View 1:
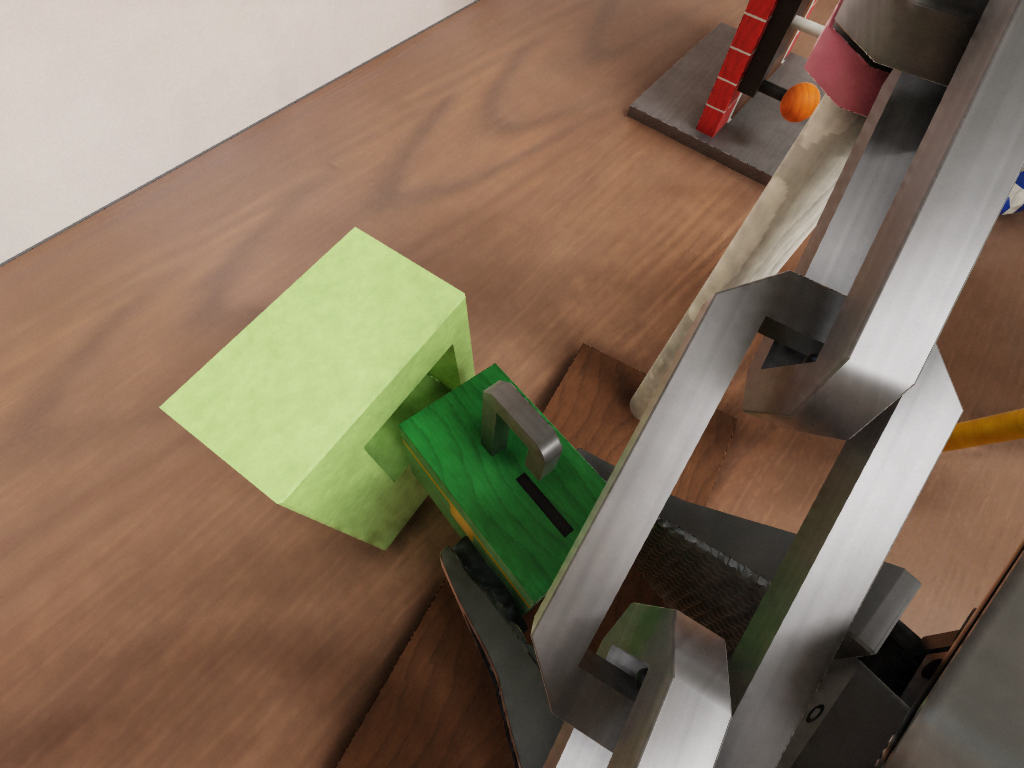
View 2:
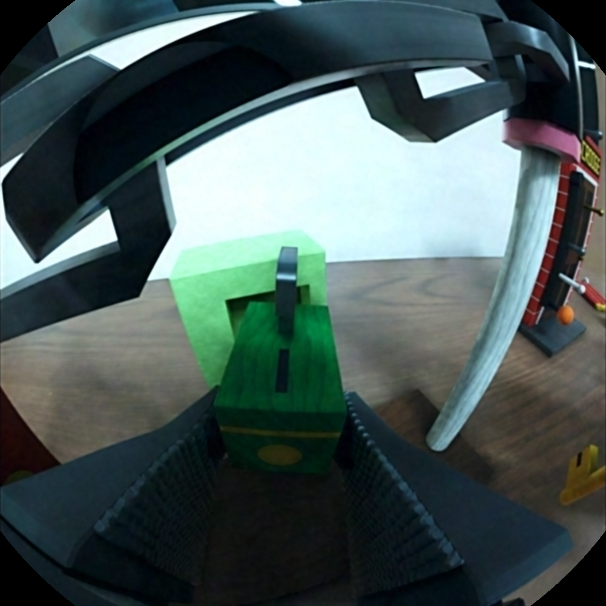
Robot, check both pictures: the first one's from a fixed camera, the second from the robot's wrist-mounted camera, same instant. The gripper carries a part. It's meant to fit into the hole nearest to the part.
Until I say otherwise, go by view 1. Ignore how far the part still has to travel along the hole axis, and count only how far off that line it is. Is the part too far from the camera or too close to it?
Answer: Too far from the camera, by 2.0 mm.

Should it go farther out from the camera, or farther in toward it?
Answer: Farther in toward the camera, 2.0 mm.

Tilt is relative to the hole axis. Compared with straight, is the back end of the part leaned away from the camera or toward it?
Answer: Toward the camera

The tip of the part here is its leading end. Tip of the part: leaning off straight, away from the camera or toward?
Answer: Away

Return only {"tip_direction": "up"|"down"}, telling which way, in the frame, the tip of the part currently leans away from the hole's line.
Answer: {"tip_direction": "up"}

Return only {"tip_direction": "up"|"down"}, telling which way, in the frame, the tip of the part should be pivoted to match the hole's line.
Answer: {"tip_direction": "down"}

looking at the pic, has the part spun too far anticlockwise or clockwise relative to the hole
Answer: clockwise

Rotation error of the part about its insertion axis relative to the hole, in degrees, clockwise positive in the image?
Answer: +7

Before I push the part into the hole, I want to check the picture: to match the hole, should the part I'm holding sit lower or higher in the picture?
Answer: lower
